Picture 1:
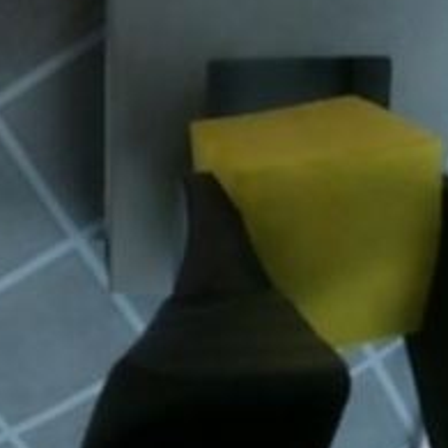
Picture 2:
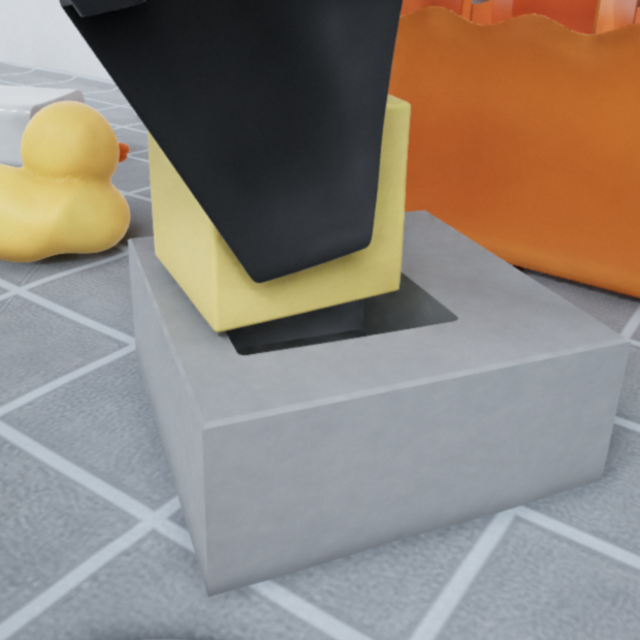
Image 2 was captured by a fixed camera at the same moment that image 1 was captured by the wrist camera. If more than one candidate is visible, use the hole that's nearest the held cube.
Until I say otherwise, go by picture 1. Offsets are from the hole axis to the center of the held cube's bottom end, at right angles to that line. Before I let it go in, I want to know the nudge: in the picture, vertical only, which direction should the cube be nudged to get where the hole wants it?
Up
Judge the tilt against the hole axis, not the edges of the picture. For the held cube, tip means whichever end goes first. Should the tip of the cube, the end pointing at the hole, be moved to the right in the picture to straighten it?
Yes
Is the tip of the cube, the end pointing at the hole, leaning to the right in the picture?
No
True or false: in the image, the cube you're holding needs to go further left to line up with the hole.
False
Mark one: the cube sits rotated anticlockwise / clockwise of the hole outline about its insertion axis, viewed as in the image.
anticlockwise
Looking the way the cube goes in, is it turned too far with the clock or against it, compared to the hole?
Against it
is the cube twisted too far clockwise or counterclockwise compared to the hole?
counterclockwise
